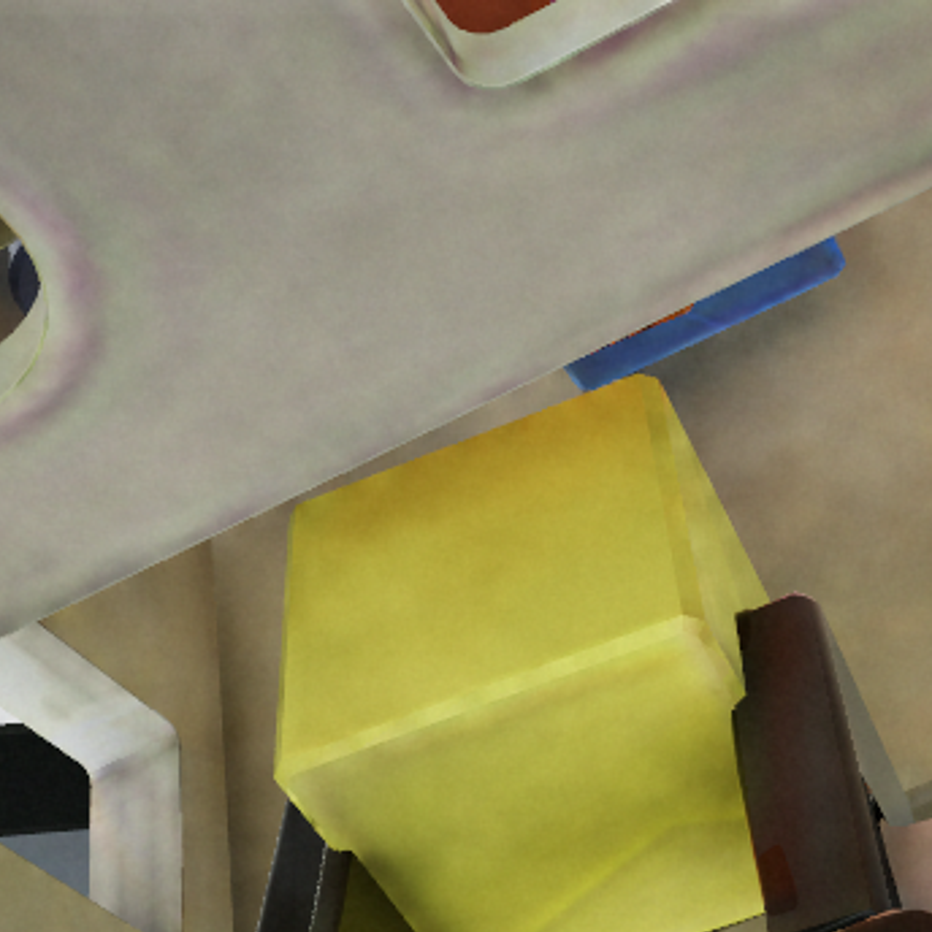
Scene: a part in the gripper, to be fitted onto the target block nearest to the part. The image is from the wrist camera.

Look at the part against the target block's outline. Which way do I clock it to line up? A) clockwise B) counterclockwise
B

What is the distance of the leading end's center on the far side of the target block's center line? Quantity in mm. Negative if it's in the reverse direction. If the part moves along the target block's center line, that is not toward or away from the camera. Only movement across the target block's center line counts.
-3

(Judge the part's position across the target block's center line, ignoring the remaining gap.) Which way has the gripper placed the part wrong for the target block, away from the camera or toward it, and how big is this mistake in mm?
Toward the camera, 3 mm.

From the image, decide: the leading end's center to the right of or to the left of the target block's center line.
Left

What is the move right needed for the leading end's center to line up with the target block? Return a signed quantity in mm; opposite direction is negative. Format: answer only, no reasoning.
16

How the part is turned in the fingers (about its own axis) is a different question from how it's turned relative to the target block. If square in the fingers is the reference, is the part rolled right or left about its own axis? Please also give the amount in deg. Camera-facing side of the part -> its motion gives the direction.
Right, 1°

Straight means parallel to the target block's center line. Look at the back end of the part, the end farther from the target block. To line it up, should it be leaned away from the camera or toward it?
Away

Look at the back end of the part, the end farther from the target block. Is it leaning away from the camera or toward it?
Toward it

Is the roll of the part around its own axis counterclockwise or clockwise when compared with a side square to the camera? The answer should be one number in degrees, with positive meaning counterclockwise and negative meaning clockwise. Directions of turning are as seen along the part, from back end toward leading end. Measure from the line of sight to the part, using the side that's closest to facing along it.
19
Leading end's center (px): [545, 569]
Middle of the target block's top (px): [656, 245]
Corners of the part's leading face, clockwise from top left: [282, 504], [653, 360], [785, 628], [452, 749]
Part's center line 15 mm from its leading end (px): [559, 703]
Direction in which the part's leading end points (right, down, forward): [-0.11, -0.62, 0.77]
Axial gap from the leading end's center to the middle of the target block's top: 36 mm
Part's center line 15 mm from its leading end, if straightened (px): [576, 725]
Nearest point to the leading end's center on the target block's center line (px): [741, 543]
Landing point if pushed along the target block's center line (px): [485, 263]
